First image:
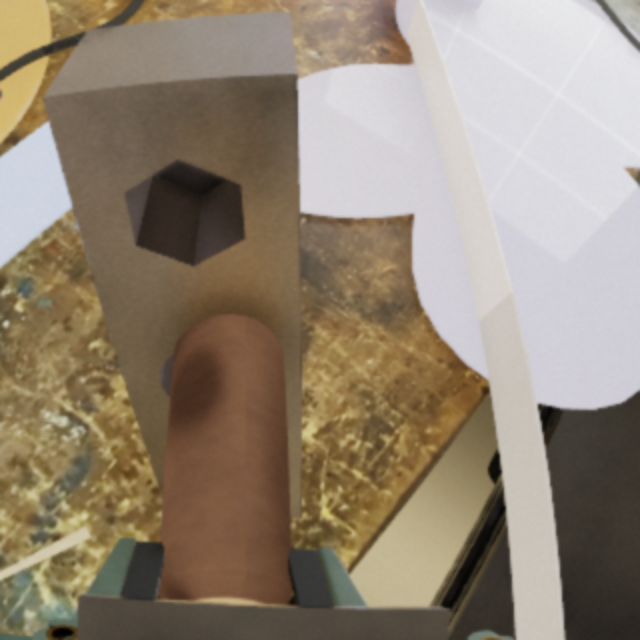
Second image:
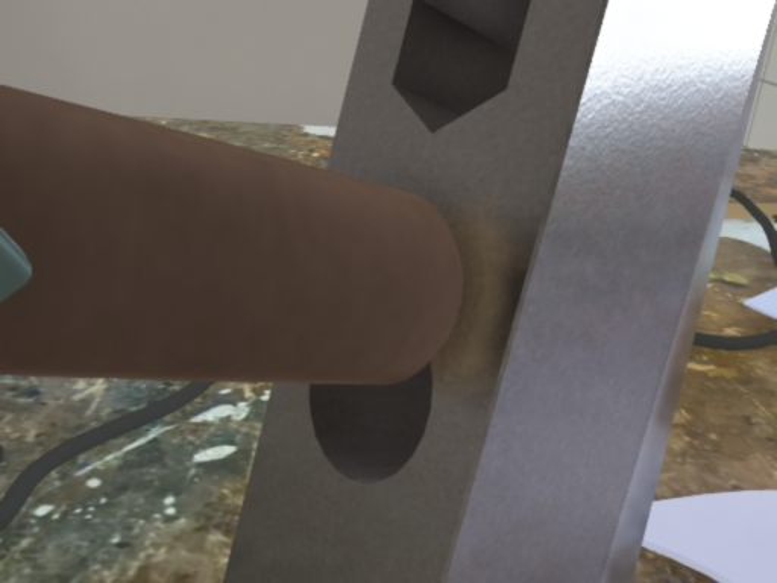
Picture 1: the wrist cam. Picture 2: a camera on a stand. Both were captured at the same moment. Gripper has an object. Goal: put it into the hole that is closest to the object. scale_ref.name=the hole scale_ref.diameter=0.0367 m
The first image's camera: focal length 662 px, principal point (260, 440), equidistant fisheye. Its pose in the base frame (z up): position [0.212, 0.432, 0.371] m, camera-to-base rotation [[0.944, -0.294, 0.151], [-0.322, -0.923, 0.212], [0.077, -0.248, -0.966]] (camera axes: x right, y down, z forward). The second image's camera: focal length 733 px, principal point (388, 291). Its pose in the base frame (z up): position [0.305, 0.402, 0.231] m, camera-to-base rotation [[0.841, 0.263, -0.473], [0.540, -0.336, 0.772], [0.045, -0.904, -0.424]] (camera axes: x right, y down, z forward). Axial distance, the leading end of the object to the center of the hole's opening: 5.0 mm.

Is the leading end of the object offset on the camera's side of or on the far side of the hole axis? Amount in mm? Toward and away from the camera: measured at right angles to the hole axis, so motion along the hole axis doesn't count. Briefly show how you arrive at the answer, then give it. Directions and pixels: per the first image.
The first image: leading end at (229, 347), hole at (212, 380)
The second image: leading end at (401, 289), hole at (365, 387)
Let g be the gap along the axis, d the offset away from the first image's camera, and s the offset to the right in the first image
s ≈ 5.1 mm
In the first image it looks -11.1 mm out along the axis: 0.75 g + 0.66 d - 0.01 s = -11.1
In the second image it looks -18.2 mm across the axis (down is positive): 0.91 d + 0.42 s = -18.2
Solving: g = 4.9 mm, d = -22.4 mm
Final answer: camera's side, 22.4 mm
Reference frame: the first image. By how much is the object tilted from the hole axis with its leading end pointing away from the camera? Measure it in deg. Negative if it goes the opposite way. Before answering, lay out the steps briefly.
If it were straight, the object would be seen about 46° from end-on
It's seen about 47° from end-on
Its rear end leans 47 - 46 = 1° away from the camera, so its leading end points towards the camera
Final answer: -1
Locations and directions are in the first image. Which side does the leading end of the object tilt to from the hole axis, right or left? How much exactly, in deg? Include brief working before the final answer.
Leading end at (229, 347)
50 mm back along its center line: (226, 480)
If it were straight, that would be at (223, 478)
The difference has a component of 3.7 px right
At about 3.63 px/mm, that's 3.7 / 3.63 = 1.0 mm
Its rear end leans asin(1.0 / 50) = 1° that way, so its leading end points left
Final answer: left, 1°
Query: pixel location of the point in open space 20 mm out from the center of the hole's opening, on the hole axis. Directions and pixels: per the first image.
(209, 425)
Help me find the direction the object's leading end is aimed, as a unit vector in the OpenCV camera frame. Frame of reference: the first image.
[-0.01, -0.82, 0.57]
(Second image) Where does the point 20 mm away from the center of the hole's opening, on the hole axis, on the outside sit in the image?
(282, 383)
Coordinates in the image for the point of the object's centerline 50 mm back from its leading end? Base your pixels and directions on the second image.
(141, 252)
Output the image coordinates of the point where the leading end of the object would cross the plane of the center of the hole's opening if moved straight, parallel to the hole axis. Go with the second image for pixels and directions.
(420, 292)
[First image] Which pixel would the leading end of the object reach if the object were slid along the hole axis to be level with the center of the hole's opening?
(229, 336)
